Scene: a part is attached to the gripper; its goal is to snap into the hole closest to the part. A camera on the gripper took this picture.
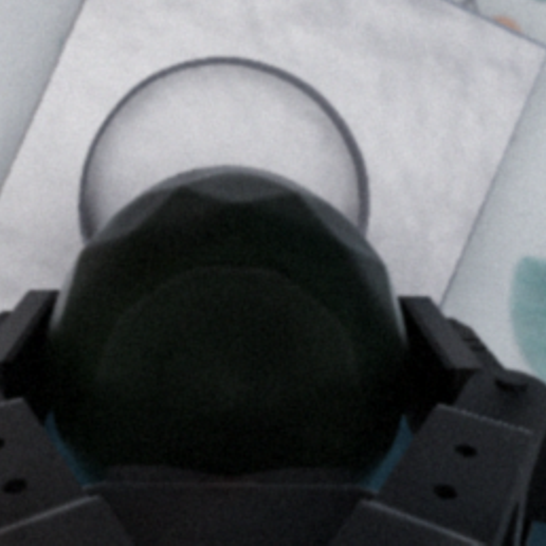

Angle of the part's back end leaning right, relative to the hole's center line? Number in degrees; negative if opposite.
-4
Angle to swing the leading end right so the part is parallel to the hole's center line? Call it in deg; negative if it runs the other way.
-4
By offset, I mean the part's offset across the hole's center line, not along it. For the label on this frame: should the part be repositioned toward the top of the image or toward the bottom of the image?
Top
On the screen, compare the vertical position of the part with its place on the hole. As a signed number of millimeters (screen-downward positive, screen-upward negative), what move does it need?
-29.0 mm
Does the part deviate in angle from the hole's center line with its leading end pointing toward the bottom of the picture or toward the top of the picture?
Up
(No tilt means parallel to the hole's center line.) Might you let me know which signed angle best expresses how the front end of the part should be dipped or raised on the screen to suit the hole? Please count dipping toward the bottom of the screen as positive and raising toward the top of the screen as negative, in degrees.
+2°
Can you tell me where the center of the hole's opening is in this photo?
[226, 203]
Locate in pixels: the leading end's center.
[228, 312]
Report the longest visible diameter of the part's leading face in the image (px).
295
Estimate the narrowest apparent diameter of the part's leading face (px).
290
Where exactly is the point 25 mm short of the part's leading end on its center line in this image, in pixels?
[228, 335]
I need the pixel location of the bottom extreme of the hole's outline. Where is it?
[226, 350]
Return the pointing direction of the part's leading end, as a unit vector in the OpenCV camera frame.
[-0.01, -0.05, 1.00]
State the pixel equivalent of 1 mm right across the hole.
3.6
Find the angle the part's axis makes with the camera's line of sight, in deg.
12
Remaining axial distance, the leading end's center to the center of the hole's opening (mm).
Hard to tell from nearly end-on: probably 0 to 14 mm. A side view would settle it.
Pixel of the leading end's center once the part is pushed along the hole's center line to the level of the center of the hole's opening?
[226, 308]
